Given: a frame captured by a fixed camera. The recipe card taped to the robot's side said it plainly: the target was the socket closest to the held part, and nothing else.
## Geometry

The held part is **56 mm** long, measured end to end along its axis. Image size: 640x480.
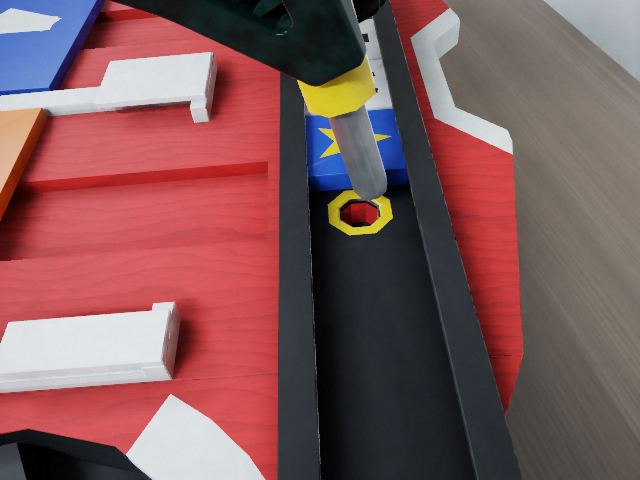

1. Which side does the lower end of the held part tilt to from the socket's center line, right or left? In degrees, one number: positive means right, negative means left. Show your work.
Lower end at (372, 191)
30 mm back along its center line: (342, 96)
If it were straight, that would be at (372, 96)
The difference has a component of 30.3 px left
At about 4.31 px/mm, that's 30.3 / 4.31 = 7.0 mm
Its top leans asin(7.0 / 30) = 13° that way, so its lower end points right
Answer: 13

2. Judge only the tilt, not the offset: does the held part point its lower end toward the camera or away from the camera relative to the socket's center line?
toward

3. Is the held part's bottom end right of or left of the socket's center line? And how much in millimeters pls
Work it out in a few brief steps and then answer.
Lower end at (372, 191), socket at (359, 211)
Gap along the axis ≈ 10.0 mm
Pushed straight in, it lands at (373, 217)
Its miss has a component of 13.3 px right
Scale that way ≈ 3.53 px/mm
Offset = 13.3 / 3.53 = 3.8 mm
Answer: 3.8 mm right

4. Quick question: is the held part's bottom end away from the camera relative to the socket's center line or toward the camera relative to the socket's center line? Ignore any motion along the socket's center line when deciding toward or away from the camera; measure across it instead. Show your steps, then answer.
Lower end at (372, 191), socket at (359, 211)
Gap along the axis ≈ 10.0 mm
Pushed straight in, it lands at (373, 217)
Its miss has a component of 6.8 px toward the camera
Scale that way ≈ 2.51 px/mm
Offset = 6.8 / 2.51 = 2.7 mm
Answer: toward
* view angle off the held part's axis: 51°
